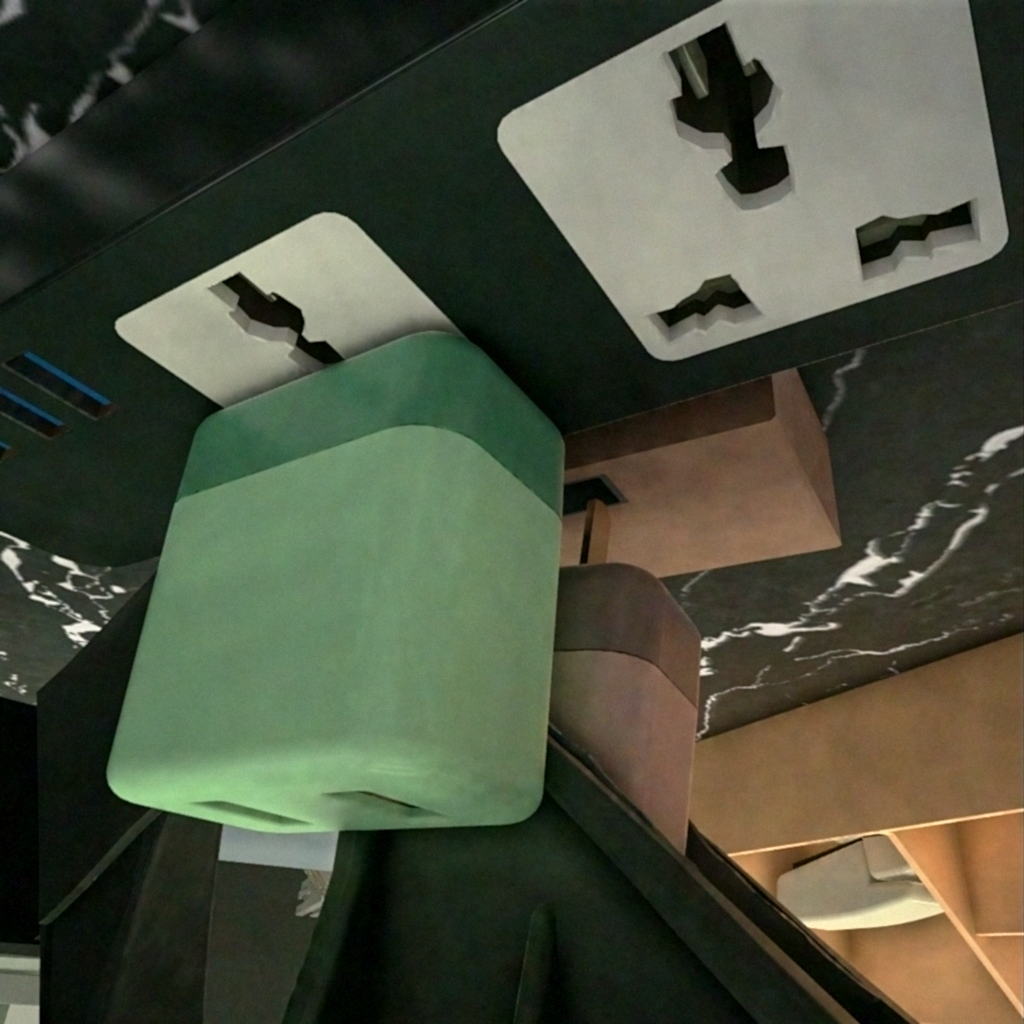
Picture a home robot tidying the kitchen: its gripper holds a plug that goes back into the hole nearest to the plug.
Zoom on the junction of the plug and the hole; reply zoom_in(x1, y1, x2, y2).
zoom_in(470, 420, 650, 600)
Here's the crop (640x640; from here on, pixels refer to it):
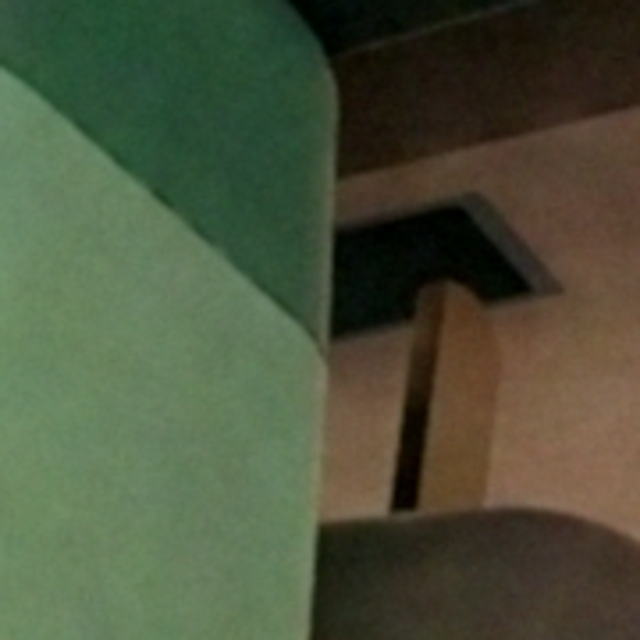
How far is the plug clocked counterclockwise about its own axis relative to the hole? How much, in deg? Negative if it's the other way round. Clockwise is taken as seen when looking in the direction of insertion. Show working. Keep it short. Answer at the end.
Across its leading end, its midline runs from (190, 334) to (480, 300)
Matched to the hole, that would run from (192, 337) to (478, 297)
So it's rolled about 2° clockwise
Answer: -2
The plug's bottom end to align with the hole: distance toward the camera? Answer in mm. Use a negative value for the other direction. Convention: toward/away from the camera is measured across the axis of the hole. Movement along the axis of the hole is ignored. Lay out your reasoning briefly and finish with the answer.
Leading end at (331, 317), hole at (333, 286)
Gap along the axis ≈ 1.6 mm
Pushed straight in, it lands at (333, 285)
Its miss has a component of 0.7 px toward the camera
Scale that way ≈ 11.35 px/mm
Offset = 0.7 / 11.35 = 0.1 mm
Answer: -0.1
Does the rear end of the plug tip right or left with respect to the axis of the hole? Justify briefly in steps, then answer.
Leading end at (331, 317)
10 mm back along its center line: (300, 520)
If it were straight, that would be at (323, 522)
The difference has a component of 23.3 px left
At about 23.6 px/mm, that's 23.3 / 23.6 = 1.0 mm
Its rear end leans asin(1.0 / 10) = 6° that way, so its leading end points right
Answer: left
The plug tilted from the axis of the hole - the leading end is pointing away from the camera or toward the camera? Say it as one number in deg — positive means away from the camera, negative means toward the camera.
0
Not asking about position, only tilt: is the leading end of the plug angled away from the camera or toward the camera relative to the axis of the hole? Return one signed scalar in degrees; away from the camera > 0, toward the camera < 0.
0
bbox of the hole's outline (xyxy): [131, 203, 537, 361]
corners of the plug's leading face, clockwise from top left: (158, 299), (451, 262), (508, 336), (222, 368)
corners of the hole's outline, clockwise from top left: (131, 280), (459, 203), (537, 292), (219, 361)
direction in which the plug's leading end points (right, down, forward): [0.16, -0.86, 0.48]
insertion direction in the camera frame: [0.06, -0.87, 0.49]
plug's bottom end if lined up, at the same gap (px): (332, 318)
